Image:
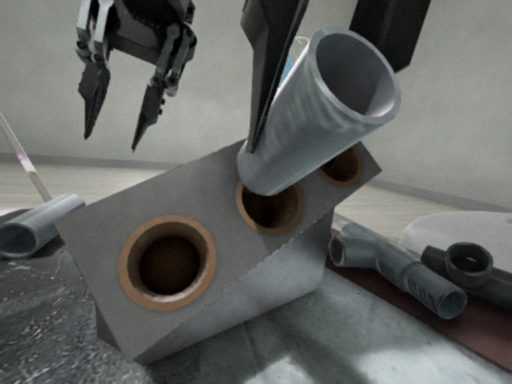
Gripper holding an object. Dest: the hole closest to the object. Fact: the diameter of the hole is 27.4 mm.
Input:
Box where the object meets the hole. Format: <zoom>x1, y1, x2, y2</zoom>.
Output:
<zoom>130, 40, 380, 290</zoom>
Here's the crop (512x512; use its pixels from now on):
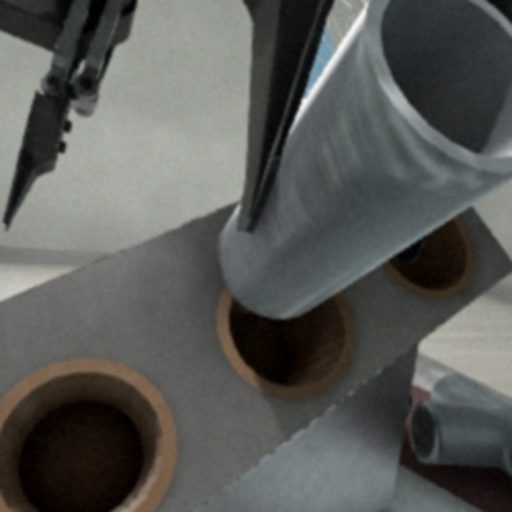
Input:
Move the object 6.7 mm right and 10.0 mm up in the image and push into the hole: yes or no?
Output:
No. That move goes the wrong way. Tilt the object's tail end 2.5° up in the image, pivoting on its leading end. Shift the object 6.7 mm right and 10.0 mm down in the image. Then guide it straight in.
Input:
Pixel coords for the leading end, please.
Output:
(274, 261)
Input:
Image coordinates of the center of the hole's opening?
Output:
(289, 324)
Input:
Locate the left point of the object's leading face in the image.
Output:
(215, 251)
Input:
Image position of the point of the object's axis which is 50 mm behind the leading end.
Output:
(445, 90)
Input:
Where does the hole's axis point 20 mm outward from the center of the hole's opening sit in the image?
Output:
(331, 290)
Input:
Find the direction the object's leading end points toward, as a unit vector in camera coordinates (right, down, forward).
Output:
[-0.35, 0.28, 0.89]
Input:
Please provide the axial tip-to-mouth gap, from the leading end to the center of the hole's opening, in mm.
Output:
8.9 mm
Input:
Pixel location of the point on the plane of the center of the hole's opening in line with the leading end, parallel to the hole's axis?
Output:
(260, 278)
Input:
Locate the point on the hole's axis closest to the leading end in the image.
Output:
(305, 311)
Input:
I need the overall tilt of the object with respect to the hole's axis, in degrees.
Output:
2.8°
